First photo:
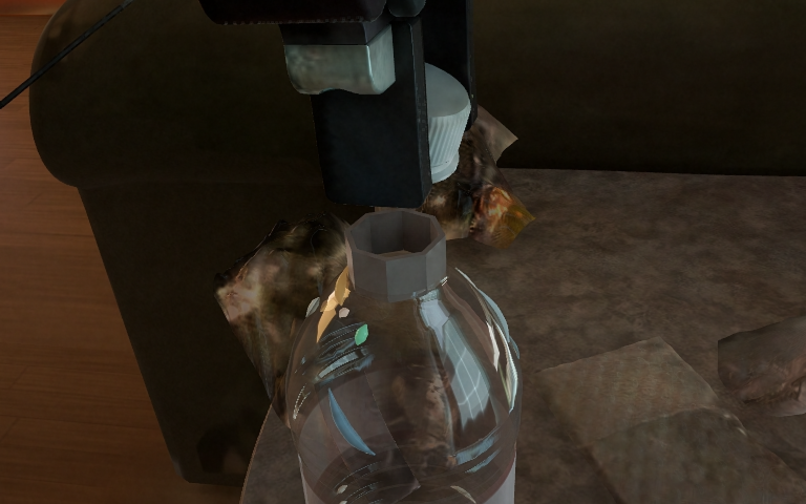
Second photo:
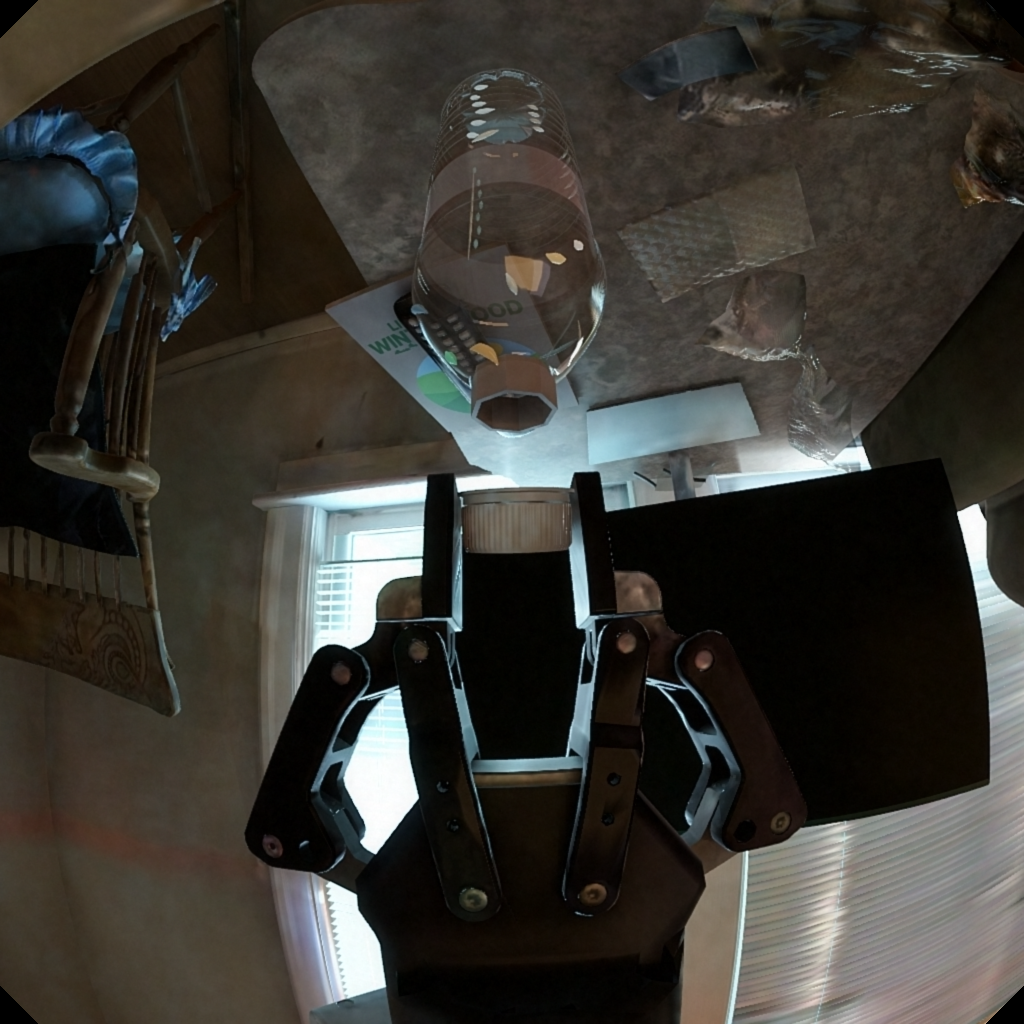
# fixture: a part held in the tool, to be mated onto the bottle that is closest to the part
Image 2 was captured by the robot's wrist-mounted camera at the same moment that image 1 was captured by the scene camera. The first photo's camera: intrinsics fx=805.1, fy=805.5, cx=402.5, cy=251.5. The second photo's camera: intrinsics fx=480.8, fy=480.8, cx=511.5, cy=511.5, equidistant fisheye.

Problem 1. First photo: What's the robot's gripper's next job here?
Tilt the part's tail end 16° left and 6° away from the camera, pivoting on its leading end. Move the part 0.5 mm left. Then push it straight on.
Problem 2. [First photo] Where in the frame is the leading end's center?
(391, 146)
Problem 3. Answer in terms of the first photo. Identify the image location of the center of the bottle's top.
(394, 233)
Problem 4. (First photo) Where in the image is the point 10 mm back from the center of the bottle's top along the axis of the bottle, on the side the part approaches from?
(392, 196)
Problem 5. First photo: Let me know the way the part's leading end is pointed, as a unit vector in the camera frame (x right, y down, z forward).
[-0.23, 0.77, 0.60]
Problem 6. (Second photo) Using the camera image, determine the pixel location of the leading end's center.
(515, 490)
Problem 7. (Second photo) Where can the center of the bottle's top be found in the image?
(513, 413)
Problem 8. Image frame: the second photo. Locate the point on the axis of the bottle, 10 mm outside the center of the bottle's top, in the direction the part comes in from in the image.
(515, 445)
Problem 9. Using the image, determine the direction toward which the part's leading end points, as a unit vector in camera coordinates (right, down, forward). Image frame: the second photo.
[-0.03, -1.00, 0.03]
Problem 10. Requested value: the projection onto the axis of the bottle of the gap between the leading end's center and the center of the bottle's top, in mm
22.9 mm
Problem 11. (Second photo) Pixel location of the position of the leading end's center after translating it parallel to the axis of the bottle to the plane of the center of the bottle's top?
(513, 414)
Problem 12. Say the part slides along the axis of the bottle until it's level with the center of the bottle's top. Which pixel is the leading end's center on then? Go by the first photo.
(396, 233)
